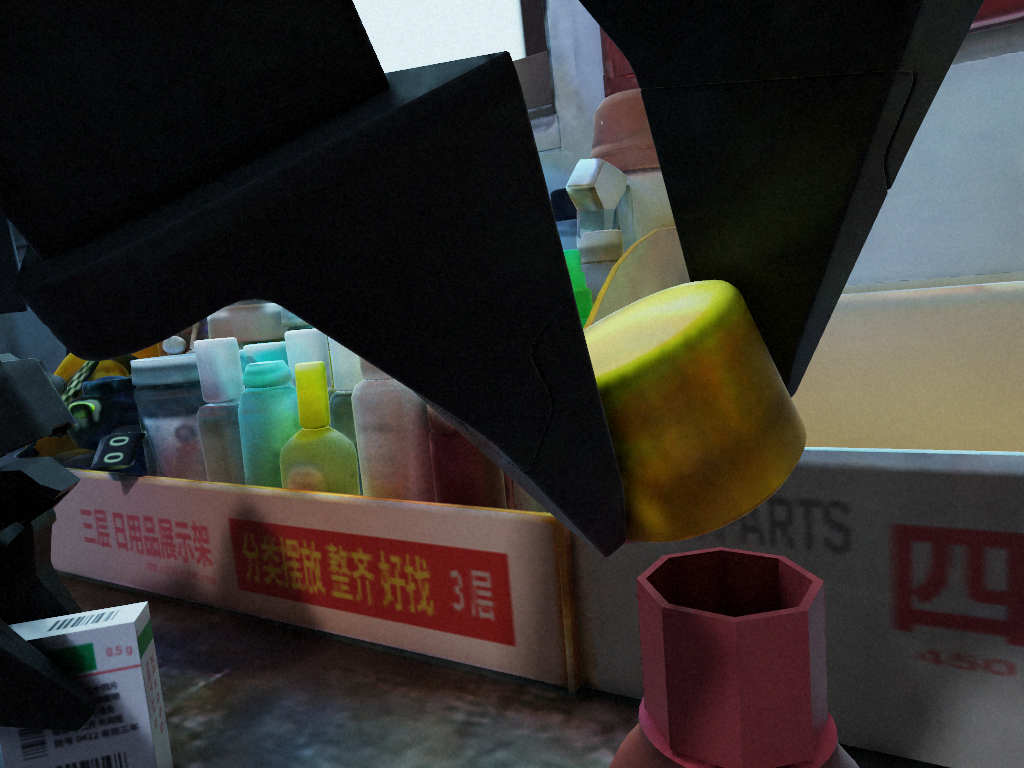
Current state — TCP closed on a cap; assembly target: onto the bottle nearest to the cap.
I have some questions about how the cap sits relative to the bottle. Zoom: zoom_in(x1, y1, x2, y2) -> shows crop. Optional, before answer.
zoom_in(430, 238, 960, 768)
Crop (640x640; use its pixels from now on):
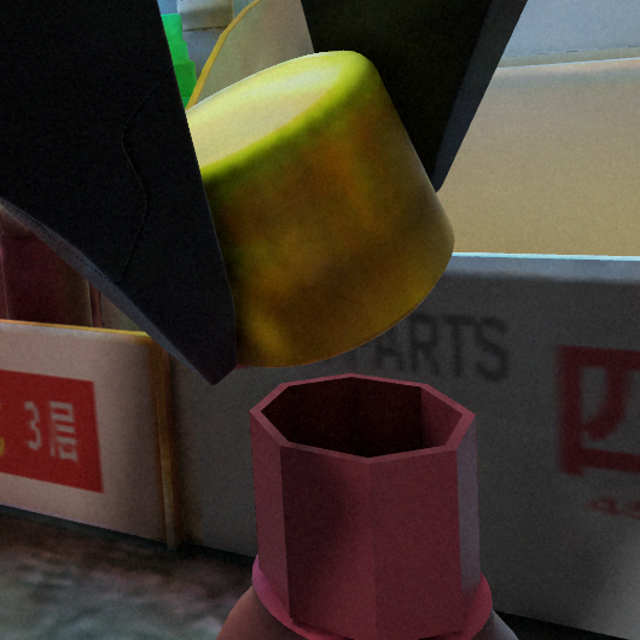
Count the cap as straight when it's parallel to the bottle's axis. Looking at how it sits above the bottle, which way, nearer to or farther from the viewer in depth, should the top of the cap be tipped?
Away from the viewer
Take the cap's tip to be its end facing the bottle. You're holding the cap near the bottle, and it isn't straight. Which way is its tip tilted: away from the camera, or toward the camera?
away
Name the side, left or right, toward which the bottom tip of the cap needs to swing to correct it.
left
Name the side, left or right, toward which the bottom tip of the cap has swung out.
right
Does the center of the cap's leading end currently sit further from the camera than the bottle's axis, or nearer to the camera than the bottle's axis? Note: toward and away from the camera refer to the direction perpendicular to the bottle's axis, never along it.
nearer
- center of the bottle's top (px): (358, 412)
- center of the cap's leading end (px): (325, 289)
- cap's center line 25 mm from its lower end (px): (237, 125)
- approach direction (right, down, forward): [0.08, 0.99, 0.11]
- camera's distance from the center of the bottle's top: 11.8 cm
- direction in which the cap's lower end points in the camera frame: [0.50, 0.83, 0.24]
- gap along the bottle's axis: 1.77 cm
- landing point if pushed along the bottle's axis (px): (332, 420)
